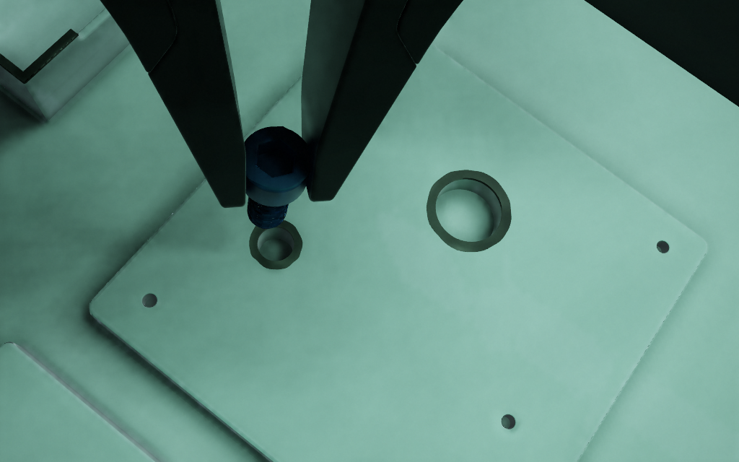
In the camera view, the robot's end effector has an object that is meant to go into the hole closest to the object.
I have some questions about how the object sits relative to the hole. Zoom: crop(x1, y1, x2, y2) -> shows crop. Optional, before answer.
crop(190, 120, 360, 290)
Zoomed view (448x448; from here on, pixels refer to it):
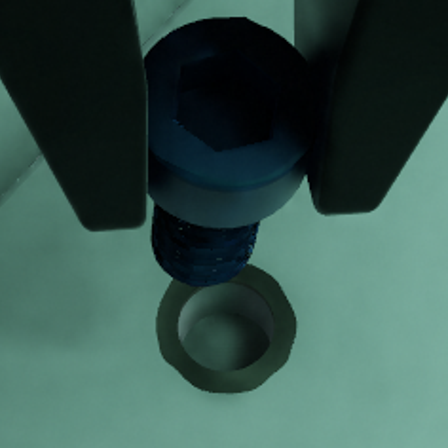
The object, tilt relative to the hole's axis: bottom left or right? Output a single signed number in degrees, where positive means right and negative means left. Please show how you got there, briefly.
Bottom at [202, 240]
20 mm back along its center line: [219, 145]
If it were straight, that would be at [197, 141]
The difference has a component of 21.4 px right
At about 14.71 px/mm, that's 21.4 / 14.71 = 1.5 mm
Its top leans asin(1.5 / 20) = 4° that way, so its bottom points left
Answer: -4
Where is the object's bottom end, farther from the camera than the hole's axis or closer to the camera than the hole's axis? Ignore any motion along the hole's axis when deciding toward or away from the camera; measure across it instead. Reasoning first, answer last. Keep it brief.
Bottom at [202, 240], hole at [226, 325]
Gap along the axis ≈ 28.4 mm
Pushed straight in, it lands at [206, 347]
Its miss has a component of 21.2 px closer to the camera
Scale that way ≈ 10.46 px/mm
Offset = 21.2 / 10.46 = 2.0 mm
Answer: closer
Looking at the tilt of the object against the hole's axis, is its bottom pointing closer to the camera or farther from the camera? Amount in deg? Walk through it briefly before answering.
If it were straight, the object would be seen about 20° from end-on
It's seen about 19° from end-on
Its top leans 20 - 19 = 1° closer to the camera, so its bottom points farther from the camera
Answer: 1° farther
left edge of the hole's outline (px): [177, 326]
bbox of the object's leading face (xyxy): [150, 193, 253, 289]
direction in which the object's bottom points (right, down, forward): [-0.18, 0.30, 0.93]
